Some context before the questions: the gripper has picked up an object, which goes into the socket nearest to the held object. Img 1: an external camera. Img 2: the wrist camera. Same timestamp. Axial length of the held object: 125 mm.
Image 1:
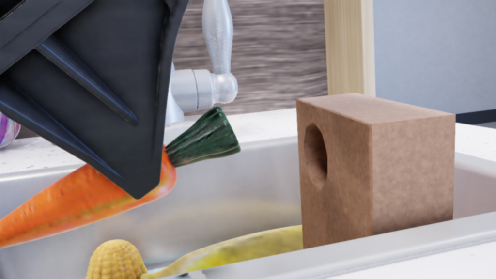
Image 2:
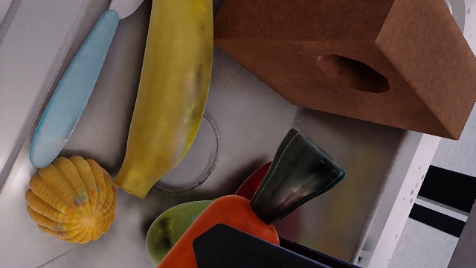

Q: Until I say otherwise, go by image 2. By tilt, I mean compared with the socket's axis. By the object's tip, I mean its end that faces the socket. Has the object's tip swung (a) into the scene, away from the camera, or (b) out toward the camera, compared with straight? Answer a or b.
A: b
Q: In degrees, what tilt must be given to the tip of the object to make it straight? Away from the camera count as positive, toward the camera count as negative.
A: +9°
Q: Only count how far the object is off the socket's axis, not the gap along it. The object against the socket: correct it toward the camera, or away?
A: away
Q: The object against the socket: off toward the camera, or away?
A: toward the camera
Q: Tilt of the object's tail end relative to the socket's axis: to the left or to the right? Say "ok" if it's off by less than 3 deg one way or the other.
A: Left
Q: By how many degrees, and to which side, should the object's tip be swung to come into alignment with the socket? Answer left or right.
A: 19 degrees, left
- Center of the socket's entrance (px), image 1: [315, 155]
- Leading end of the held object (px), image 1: [231, 127]
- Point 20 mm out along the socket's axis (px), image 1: [271, 161]
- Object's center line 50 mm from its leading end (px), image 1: [129, 174]
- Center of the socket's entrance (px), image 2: [352, 74]
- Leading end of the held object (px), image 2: [321, 148]
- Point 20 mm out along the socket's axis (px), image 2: [329, 120]
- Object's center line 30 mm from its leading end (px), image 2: [258, 212]
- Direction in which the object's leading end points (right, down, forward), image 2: [0.68, -0.72, -0.14]
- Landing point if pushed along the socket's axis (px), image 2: [365, 57]
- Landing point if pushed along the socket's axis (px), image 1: [302, 119]
